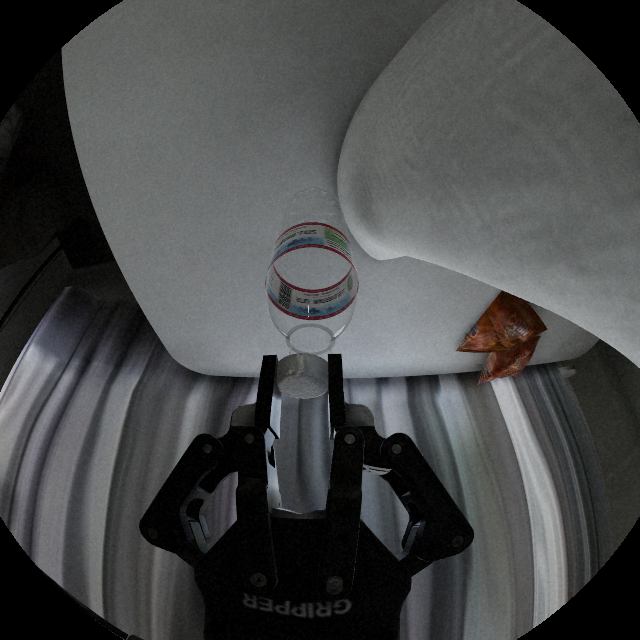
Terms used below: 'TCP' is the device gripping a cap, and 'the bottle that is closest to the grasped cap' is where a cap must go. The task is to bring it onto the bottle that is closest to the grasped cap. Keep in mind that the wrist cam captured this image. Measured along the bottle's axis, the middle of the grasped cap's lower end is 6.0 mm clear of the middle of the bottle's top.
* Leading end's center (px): (303, 368)
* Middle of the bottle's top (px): (310, 356)
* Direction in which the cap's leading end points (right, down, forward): [-0.02, -0.73, 0.68]
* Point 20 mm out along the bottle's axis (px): (309, 389)
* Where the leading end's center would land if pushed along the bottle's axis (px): (303, 358)
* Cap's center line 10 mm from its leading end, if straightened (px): (302, 384)

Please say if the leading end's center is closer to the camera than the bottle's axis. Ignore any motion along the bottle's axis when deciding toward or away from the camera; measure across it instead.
No

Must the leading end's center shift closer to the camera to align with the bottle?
Yes

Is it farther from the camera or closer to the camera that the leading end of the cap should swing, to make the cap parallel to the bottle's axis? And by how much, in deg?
1 degree farther

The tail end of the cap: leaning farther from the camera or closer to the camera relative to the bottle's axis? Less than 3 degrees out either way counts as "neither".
neither

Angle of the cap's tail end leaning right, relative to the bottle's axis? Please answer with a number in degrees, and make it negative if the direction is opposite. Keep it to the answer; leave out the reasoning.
1
